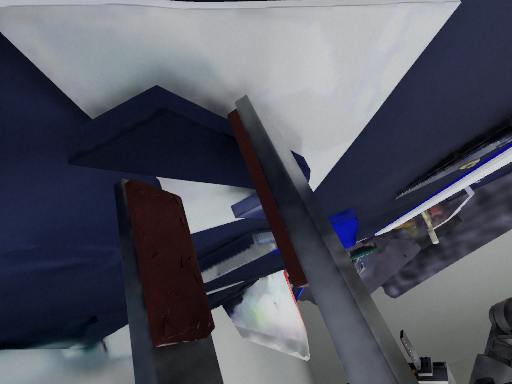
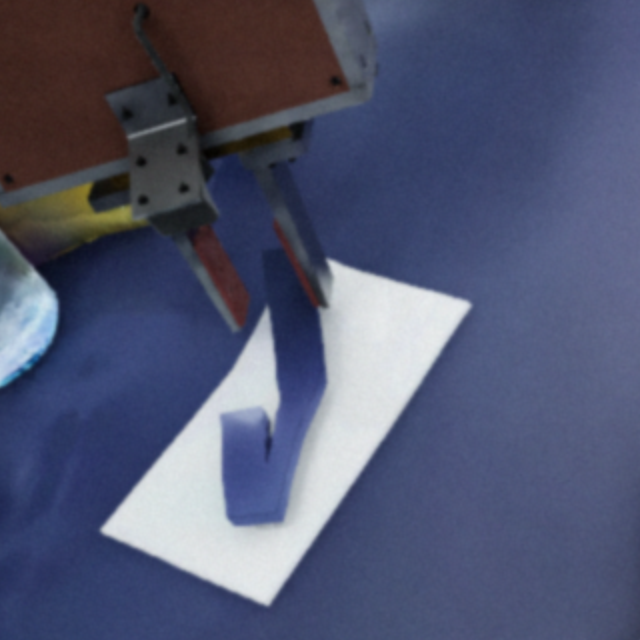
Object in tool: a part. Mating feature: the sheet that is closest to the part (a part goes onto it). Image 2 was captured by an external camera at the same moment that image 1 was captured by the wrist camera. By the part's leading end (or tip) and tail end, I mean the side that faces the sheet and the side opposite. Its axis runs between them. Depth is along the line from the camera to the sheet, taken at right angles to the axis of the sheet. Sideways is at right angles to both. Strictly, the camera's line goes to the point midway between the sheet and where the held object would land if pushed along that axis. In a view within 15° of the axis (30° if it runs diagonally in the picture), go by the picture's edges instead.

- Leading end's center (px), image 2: [282, 380]
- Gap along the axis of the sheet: 0.8 cm
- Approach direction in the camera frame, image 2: [0.32, 0.55, 0.77]
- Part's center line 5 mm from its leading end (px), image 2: [277, 372]
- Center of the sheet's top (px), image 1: [254, 167]
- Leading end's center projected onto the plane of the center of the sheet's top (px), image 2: [291, 392]
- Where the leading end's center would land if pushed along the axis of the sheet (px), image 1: [250, 160]
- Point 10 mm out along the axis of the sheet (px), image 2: [274, 391]

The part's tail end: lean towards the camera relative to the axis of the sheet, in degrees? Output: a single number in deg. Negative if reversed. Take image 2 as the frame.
3

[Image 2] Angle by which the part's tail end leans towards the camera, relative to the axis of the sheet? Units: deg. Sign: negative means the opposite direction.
3

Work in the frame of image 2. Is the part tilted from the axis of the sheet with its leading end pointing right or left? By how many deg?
1° left
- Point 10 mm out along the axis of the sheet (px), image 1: [261, 186]
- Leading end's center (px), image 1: [256, 176]

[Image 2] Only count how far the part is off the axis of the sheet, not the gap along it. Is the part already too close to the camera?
No
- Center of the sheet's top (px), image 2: [285, 407]

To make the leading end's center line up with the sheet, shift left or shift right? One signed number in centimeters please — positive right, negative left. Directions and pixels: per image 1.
0.0
